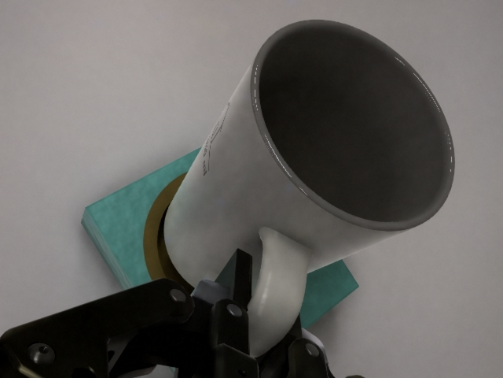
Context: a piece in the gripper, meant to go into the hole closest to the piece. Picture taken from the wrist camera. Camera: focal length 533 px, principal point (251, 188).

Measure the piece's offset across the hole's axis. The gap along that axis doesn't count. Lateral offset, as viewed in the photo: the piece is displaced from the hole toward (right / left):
Left

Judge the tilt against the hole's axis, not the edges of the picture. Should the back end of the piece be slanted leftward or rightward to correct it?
It should be slanted leftward.

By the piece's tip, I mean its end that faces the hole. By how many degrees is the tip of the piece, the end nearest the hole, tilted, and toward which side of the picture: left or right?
4° to the left

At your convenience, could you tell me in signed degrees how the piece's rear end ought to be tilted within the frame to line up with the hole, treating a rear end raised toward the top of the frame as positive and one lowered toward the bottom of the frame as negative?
-8°

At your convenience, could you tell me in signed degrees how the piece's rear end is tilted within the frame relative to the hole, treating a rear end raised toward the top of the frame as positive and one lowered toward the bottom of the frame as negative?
+8°

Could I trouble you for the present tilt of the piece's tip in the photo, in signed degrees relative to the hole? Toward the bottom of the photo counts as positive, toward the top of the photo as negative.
+8°

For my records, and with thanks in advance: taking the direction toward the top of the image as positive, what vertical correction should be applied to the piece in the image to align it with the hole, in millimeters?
-2.1 mm

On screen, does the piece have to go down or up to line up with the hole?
Down
